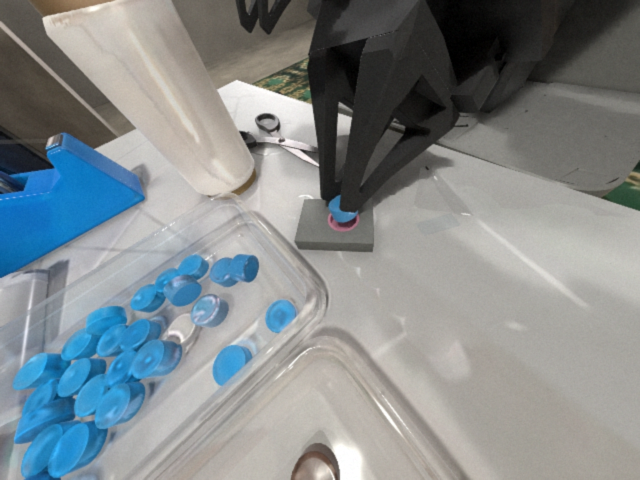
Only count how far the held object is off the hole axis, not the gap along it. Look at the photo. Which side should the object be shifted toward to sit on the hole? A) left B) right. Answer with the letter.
A
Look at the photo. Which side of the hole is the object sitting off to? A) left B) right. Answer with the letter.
B
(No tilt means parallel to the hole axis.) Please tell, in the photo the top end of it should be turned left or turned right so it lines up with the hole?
right
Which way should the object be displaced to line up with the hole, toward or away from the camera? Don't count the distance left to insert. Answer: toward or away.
toward
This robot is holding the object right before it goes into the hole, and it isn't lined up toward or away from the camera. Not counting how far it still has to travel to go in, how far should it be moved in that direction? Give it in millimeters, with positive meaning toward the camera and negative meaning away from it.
+1.8 mm
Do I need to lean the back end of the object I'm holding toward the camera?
Yes.
